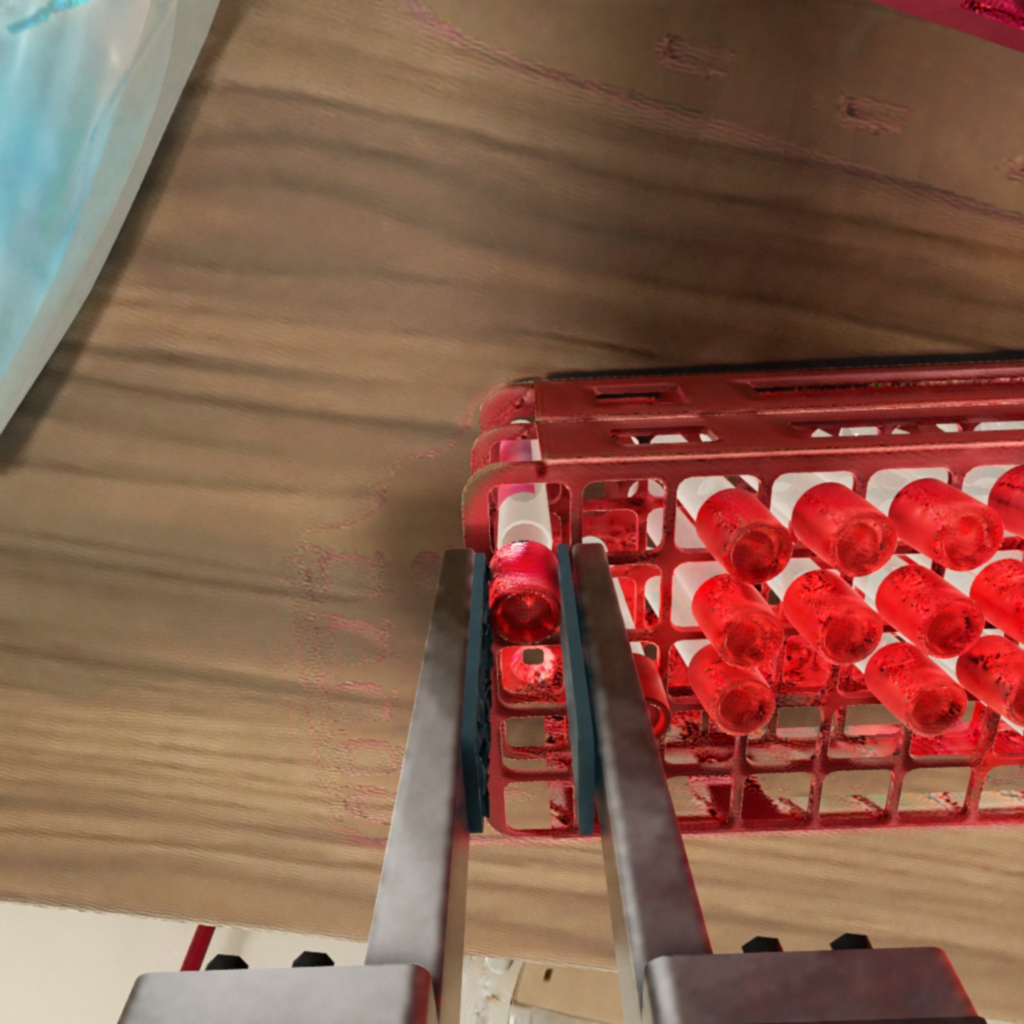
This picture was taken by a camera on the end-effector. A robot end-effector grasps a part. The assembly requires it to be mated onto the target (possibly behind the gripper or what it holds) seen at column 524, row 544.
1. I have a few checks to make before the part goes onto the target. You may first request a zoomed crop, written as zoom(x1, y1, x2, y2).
zoom(430, 470, 580, 620)
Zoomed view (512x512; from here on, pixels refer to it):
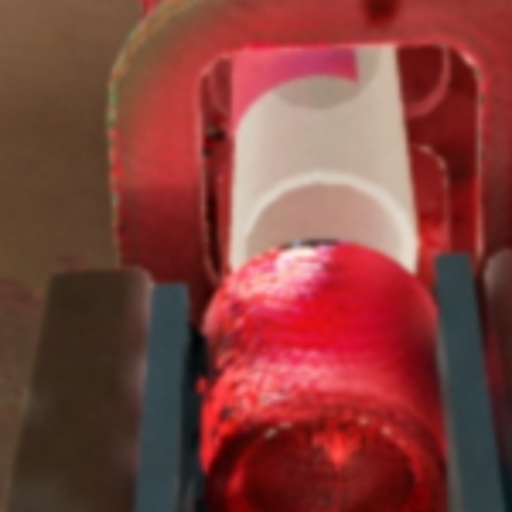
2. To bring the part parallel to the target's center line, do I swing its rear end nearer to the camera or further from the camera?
Nearer
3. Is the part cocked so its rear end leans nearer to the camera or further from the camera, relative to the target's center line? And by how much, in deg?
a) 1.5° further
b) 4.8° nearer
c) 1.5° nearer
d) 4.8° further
d
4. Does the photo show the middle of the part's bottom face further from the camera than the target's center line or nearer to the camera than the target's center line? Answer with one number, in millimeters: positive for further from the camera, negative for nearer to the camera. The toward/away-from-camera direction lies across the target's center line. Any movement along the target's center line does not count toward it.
+5.0
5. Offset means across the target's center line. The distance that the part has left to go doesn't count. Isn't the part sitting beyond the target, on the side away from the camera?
Yes
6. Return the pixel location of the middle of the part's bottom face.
(322, 339)
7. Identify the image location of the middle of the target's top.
(323, 254)
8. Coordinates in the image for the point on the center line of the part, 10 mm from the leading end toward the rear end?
(325, 434)
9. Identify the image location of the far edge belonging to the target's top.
(326, 338)
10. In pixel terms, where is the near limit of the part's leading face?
(318, 236)
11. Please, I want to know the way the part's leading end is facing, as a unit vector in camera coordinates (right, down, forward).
[-0.01, -0.48, 0.88]
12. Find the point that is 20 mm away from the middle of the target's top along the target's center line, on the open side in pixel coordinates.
(329, 419)
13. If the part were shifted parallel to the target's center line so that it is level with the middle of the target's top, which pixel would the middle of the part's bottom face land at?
(321, 328)
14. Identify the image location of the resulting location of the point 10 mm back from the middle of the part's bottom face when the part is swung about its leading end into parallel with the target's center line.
(324, 422)
